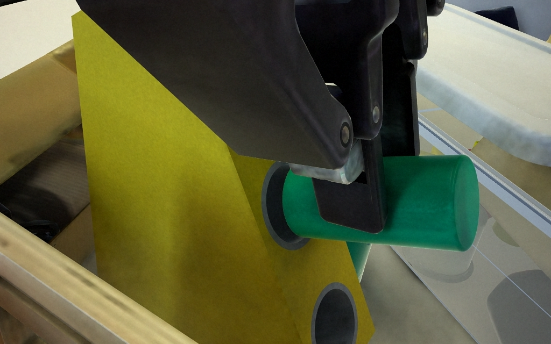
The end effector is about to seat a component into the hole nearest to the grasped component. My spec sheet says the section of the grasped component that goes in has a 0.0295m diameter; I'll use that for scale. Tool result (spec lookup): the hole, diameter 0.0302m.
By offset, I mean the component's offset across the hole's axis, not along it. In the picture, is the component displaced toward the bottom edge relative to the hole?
No

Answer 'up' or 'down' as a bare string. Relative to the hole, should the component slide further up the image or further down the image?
down

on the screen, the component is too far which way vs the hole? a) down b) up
b

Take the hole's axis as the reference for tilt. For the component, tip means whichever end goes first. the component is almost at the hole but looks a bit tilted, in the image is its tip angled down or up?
its tip is angled up.

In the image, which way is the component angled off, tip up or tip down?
Tip up

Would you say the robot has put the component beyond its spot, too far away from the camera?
Yes

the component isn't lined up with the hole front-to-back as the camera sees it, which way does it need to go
forward, toward the camera

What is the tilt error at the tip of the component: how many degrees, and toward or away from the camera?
2° toward the camera

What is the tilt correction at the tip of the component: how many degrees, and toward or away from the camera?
2° away from the camera
